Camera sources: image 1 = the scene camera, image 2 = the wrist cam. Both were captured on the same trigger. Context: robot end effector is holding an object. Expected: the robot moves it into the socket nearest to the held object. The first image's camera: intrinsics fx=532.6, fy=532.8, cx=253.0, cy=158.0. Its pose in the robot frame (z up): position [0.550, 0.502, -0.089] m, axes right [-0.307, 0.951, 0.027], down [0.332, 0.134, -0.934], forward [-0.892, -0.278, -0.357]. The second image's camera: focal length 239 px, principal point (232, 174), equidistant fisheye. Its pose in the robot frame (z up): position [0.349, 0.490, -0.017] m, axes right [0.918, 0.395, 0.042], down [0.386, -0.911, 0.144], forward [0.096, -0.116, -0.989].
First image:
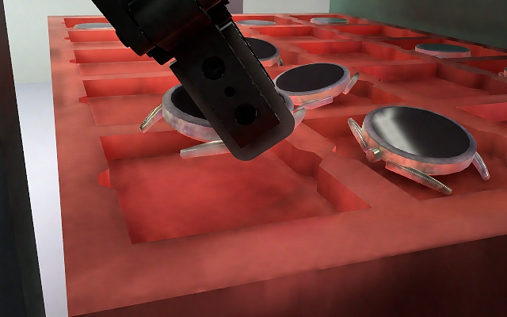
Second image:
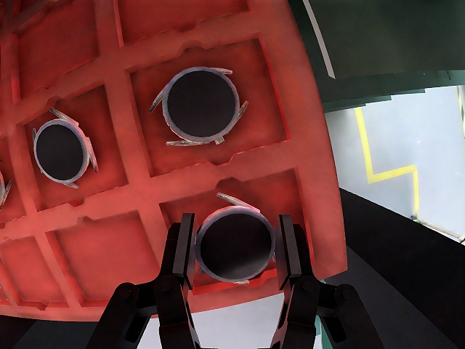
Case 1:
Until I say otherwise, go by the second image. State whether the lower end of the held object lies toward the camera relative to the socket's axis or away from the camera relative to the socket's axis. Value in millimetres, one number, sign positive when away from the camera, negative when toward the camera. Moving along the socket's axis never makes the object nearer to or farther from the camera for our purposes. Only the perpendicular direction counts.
-5.1
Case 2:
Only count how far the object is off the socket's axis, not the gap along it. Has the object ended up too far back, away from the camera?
No
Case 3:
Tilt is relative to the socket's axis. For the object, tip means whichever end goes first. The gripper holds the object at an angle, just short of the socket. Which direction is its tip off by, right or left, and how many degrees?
Left, 8.1 degrees
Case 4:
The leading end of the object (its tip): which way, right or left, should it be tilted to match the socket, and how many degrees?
Right, 8.1°
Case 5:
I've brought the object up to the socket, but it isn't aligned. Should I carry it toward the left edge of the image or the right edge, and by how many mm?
The right edge, 5.6 mm
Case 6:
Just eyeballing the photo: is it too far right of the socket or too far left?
It's too far left.
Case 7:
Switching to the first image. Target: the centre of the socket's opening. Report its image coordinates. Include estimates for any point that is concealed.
(216, 166)
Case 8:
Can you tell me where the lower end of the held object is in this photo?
(227, 125)
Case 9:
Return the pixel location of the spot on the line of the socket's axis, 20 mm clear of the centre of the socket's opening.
(216, 113)
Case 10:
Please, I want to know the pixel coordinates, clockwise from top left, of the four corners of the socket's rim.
(88, 137), (273, 121), (385, 206), (114, 247)
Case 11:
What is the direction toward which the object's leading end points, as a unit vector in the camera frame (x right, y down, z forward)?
[-0.07, 0.87, 0.48]
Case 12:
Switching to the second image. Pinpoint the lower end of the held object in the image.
(233, 241)
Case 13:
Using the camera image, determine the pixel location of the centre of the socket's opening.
(242, 238)
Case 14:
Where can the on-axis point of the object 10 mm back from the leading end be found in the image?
(236, 247)
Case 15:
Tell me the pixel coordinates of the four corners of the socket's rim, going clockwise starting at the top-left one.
(155, 197), (296, 159), (316, 268), (194, 300)
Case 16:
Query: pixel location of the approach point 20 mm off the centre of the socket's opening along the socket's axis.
(244, 251)
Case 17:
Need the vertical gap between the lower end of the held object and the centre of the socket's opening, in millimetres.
13.5
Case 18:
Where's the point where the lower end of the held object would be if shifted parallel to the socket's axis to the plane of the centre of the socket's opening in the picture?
(232, 232)
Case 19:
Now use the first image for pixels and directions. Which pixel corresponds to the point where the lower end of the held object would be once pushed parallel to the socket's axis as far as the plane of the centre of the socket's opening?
(227, 160)
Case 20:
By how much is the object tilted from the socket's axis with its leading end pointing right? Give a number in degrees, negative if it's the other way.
-1.8
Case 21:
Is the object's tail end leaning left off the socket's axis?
no
